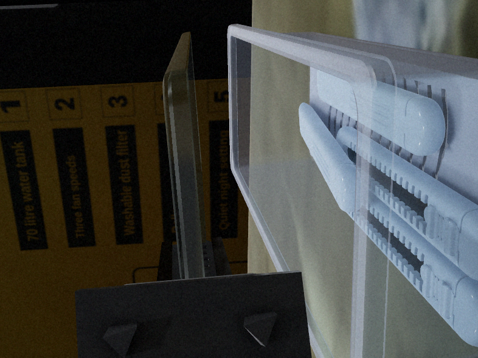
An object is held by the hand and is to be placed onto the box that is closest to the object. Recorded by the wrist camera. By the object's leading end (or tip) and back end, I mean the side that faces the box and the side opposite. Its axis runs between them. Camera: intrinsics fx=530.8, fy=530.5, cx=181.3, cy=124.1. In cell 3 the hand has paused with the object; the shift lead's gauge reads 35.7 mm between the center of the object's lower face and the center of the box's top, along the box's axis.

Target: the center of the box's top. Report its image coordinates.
(263, 144)
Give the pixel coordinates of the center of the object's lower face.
(198, 146)
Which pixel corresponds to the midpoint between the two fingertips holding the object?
(193, 257)
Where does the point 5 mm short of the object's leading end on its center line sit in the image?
(189, 147)
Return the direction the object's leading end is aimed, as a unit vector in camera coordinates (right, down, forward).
[1.00, -0.08, -0.04]
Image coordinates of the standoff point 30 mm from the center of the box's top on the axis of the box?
(209, 147)
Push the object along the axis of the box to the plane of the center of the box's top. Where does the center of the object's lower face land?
(262, 143)
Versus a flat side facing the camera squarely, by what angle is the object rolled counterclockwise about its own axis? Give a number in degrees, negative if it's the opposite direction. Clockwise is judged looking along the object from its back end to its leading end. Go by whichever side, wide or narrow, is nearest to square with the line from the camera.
-15
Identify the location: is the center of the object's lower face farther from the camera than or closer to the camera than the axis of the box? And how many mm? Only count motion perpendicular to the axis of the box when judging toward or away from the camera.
Unclear from this view: somewhere between 4 mm closer and 9 mm farther. A closer look or another angle would help.
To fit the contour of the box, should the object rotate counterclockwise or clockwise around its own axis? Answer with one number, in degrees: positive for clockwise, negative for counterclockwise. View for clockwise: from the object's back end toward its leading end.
1
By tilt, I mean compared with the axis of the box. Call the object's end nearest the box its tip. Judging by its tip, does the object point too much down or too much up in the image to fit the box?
up
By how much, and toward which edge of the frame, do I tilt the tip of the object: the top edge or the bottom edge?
2° toward the bottom edge
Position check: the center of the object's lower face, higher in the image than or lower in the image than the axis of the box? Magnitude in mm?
1 mm higher
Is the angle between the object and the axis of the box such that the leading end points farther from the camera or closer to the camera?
closer
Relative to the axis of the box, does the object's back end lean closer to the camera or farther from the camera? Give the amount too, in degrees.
4 deg farther
